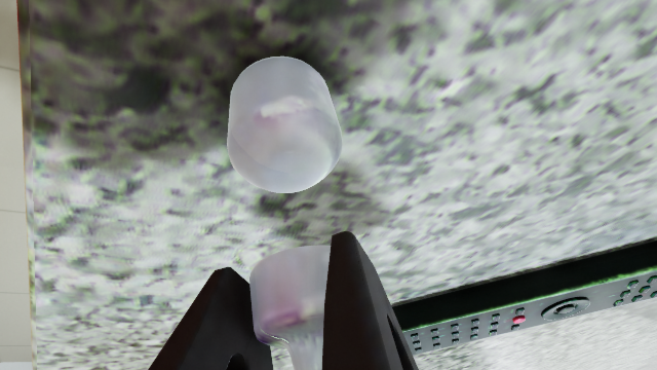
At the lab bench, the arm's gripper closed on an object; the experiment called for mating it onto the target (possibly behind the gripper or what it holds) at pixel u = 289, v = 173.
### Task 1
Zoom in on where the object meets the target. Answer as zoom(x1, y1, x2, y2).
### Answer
zoom(150, 20, 500, 370)
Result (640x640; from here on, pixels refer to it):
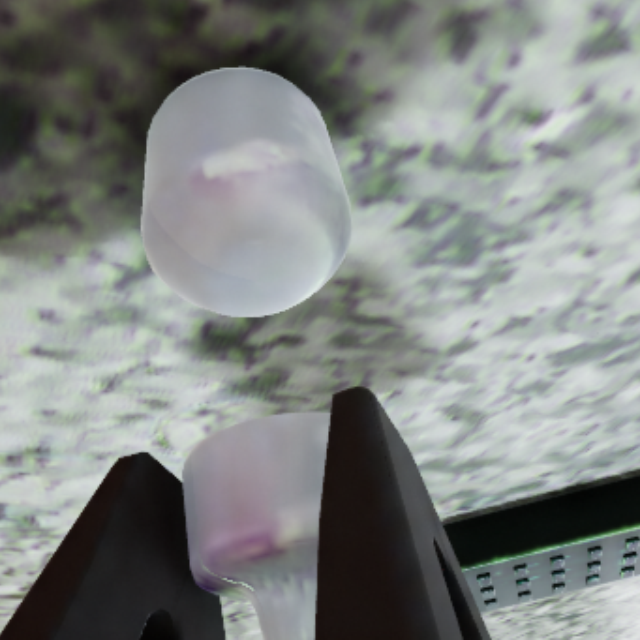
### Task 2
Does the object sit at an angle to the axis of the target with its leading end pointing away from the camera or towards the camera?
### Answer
Towards
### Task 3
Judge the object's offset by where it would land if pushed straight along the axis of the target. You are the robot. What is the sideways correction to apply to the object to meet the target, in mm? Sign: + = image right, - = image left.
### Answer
-1 mm
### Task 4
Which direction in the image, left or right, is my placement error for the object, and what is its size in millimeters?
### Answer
Right, 1 mm
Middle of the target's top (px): [254, 281]
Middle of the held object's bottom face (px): [284, 452]
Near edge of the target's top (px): [248, 235]
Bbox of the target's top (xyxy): [189, 236, 316, 321]
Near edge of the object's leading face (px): [279, 409]
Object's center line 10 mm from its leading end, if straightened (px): [294, 537]
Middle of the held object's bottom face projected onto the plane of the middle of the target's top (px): [262, 284]
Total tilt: 7°
